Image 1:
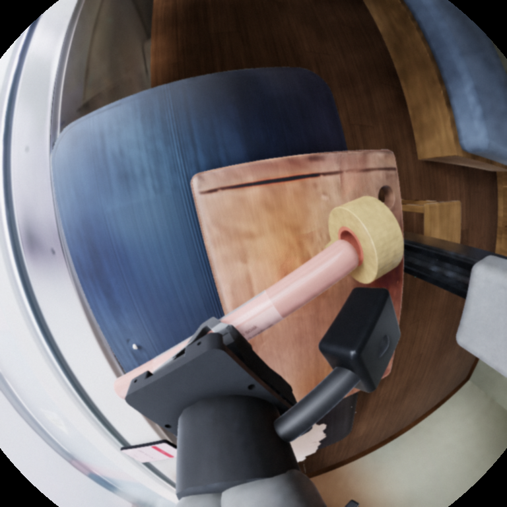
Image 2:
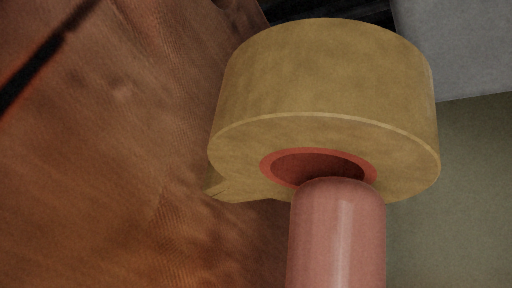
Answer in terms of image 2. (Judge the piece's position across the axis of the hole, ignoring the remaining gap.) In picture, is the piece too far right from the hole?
Yes

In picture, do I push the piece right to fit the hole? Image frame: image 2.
No

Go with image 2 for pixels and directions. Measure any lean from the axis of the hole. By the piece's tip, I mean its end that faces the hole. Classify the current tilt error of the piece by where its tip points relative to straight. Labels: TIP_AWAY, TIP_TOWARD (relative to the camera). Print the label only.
TIP_TOWARD

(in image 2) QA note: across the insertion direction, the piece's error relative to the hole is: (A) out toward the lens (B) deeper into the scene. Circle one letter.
A
